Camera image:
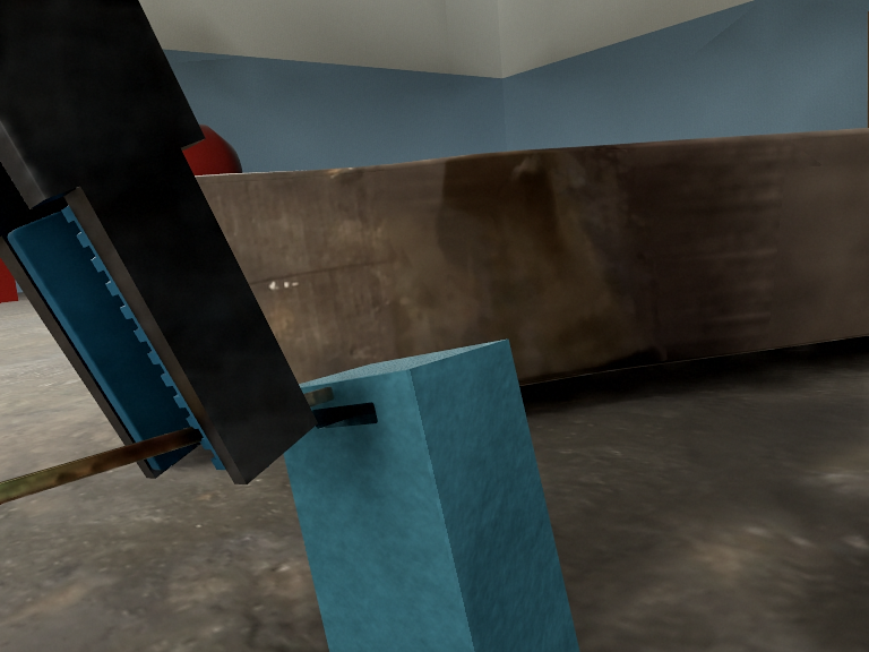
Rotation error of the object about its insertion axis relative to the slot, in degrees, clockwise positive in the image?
-6

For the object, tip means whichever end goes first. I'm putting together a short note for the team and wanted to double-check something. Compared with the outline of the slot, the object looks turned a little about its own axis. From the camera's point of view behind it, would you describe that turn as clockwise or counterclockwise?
Counterclockwise

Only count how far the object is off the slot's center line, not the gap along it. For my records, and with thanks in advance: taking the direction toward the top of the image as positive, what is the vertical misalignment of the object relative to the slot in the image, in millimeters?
+5.3 mm

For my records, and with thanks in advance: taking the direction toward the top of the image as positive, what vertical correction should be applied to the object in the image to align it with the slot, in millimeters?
-5.3 mm
